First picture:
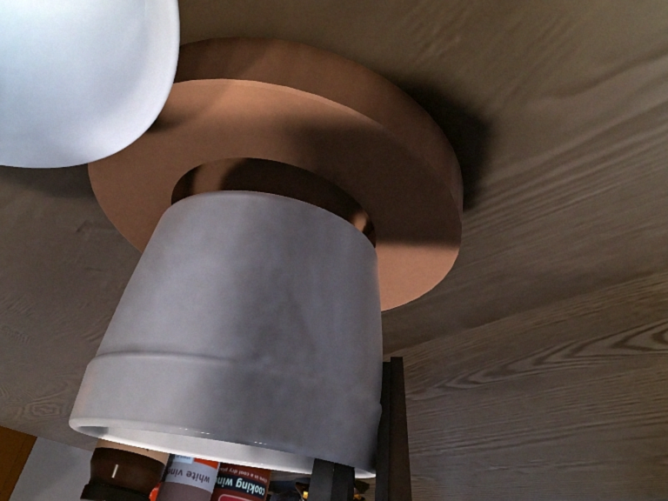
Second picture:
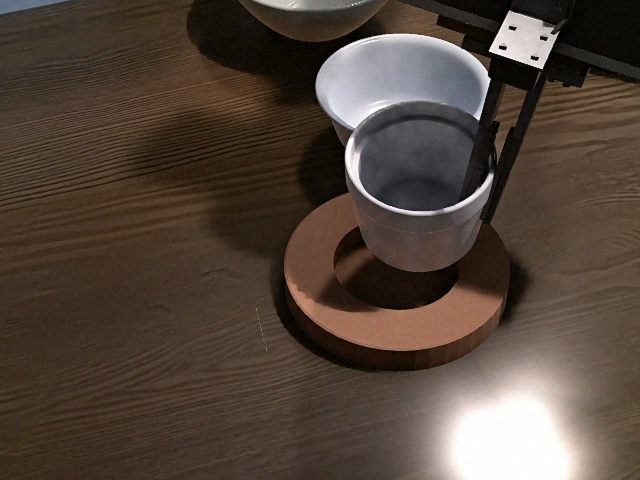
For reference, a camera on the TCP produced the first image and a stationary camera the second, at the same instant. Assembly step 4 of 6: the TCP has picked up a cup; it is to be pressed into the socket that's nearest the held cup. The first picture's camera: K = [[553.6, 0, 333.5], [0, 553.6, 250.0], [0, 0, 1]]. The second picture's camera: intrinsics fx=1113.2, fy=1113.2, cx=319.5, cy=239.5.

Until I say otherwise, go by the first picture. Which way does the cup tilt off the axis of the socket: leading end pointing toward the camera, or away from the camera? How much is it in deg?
8° toward

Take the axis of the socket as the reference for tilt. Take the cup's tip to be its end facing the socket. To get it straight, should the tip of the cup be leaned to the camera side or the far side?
Lean it 8° to the far side.

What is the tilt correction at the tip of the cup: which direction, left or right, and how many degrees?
Right, 4°

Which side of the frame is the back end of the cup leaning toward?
Right

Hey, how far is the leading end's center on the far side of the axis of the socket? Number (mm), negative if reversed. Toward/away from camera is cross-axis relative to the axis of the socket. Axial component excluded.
-18.5

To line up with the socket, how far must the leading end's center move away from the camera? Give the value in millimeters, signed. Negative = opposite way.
18.5
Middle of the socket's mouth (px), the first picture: (273,230)
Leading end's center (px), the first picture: (271,244)
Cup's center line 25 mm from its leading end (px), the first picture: (256,316)
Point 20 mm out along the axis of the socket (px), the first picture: (260,275)
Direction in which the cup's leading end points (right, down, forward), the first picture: [0.13, -0.90, 0.42]
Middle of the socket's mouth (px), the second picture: (396,261)
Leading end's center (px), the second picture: (419,225)
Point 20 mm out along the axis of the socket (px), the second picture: (398,238)
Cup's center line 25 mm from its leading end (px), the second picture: (419,200)
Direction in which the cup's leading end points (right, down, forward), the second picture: [0.06, 0.59, 0.80]
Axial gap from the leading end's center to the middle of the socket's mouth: 17.9 mm
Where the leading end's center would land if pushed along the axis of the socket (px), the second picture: (417,246)
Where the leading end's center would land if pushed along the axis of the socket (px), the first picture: (282,202)

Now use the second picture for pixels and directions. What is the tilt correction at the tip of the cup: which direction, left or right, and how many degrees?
Left, 2°

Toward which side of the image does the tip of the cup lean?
Right

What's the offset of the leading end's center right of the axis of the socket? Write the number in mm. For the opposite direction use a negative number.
12.0

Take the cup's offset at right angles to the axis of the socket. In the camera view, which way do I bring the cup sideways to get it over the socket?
To the left
